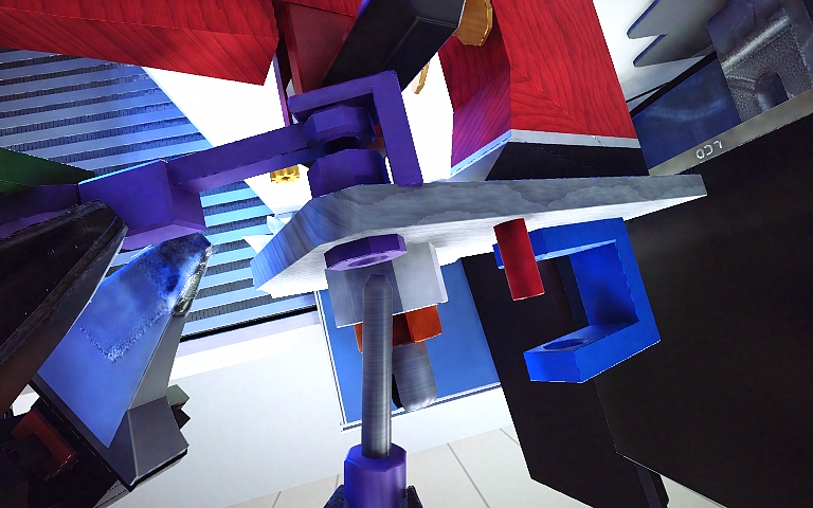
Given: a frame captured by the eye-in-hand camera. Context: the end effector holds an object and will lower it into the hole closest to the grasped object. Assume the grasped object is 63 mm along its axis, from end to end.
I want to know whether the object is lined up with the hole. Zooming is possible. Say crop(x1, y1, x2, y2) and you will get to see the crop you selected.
crop(300, 200, 510, 410)
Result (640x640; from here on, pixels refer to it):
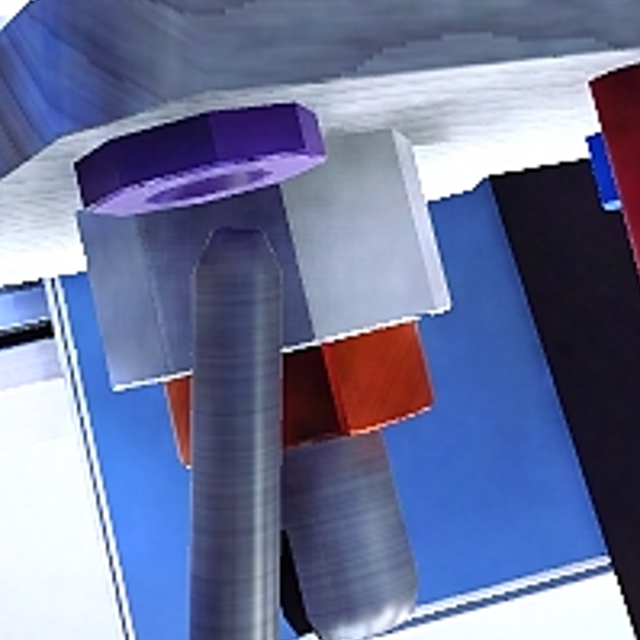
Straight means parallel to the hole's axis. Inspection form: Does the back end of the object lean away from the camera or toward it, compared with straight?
The back end leans 6° away from the camera.
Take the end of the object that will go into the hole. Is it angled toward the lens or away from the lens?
Toward the lens
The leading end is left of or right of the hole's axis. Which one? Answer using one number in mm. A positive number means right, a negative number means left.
+1.6
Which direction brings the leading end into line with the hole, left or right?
left
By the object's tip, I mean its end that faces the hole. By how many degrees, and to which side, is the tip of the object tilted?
13° to the right
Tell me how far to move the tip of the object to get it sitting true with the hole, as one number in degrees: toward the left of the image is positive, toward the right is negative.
13°
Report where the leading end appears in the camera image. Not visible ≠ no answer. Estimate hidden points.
(238, 227)
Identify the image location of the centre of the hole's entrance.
(208, 186)
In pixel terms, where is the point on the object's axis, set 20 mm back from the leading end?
(235, 487)
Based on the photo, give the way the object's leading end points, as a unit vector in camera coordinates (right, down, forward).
[0.01, -1.00, 0.04]
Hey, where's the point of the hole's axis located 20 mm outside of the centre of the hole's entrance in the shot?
(265, 441)
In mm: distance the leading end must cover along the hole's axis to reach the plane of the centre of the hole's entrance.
3.6 mm
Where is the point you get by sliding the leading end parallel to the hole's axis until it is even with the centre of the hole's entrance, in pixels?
(227, 182)
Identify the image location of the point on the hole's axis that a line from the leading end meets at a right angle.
(218, 231)
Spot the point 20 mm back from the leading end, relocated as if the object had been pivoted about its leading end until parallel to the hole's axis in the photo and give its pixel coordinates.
(296, 484)
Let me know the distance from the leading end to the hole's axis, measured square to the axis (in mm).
1.6 mm
